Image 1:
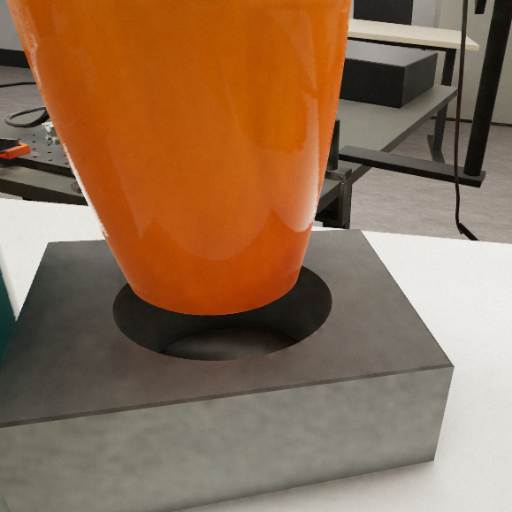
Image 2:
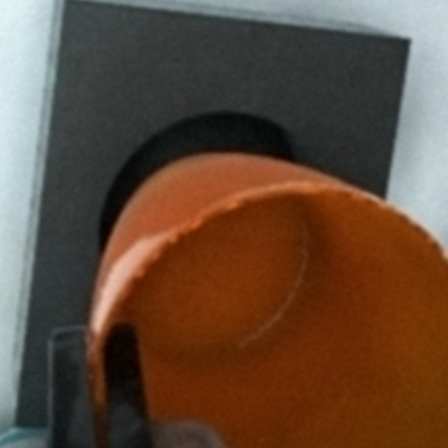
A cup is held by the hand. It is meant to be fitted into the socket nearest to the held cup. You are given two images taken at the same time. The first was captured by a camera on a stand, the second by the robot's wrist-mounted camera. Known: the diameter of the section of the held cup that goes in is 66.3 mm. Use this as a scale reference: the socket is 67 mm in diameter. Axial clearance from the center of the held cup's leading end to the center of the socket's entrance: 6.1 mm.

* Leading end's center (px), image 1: (217, 274)
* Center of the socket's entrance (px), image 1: (227, 297)
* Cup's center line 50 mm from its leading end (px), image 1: (201, 108)
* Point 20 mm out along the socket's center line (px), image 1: (222, 240)
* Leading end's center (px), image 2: (208, 245)
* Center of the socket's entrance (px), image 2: (220, 230)
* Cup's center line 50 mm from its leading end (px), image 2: (255, 323)
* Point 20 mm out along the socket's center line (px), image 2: (238, 255)
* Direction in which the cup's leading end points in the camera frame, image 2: [-0.24, -0.14, 0.96]
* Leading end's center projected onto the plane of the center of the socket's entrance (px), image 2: (203, 238)
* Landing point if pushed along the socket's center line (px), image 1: (218, 291)
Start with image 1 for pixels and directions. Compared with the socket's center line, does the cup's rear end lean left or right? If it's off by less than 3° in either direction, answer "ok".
ok
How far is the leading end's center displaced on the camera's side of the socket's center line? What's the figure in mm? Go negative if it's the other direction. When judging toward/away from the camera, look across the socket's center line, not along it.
-4.4
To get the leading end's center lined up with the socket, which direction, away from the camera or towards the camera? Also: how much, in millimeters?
Towards, 4.4 mm
